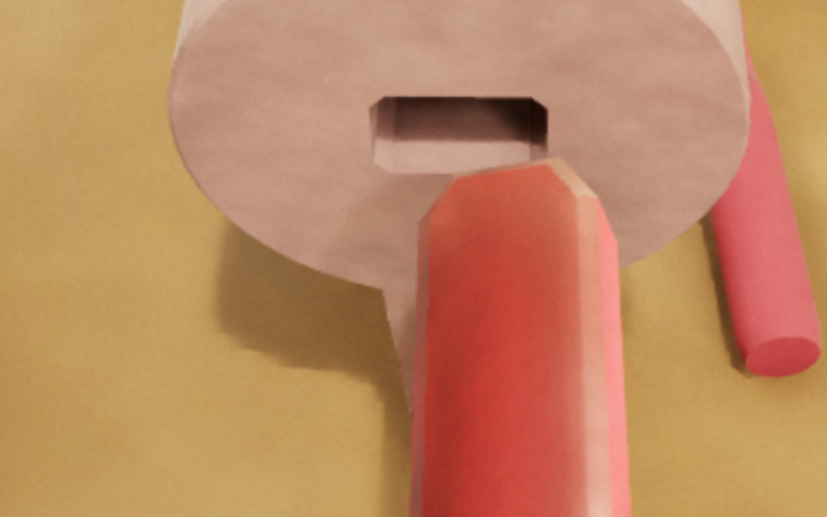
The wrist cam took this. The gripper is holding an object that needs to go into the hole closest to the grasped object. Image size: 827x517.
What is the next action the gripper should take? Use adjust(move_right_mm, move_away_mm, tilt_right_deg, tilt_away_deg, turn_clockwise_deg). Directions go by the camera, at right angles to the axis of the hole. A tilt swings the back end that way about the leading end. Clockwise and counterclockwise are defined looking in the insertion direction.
adjust(-7.2, 5.4, 0, -6, 15)
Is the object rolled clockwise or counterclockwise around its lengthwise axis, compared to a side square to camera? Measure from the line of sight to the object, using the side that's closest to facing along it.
Counterclockwise
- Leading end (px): [518, 187]
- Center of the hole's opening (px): [459, 136]
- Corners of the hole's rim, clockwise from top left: [367, 96], [548, 97], [546, 174], [374, 172]
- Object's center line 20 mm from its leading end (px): [518, 343]
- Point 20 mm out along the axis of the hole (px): [454, 269]
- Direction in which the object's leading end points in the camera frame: [0.01, -0.81, 0.59]
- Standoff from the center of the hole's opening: 12.0 mm
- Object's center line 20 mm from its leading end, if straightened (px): [517, 333]
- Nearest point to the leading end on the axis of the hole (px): [456, 214]
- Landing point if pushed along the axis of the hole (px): [518, 108]
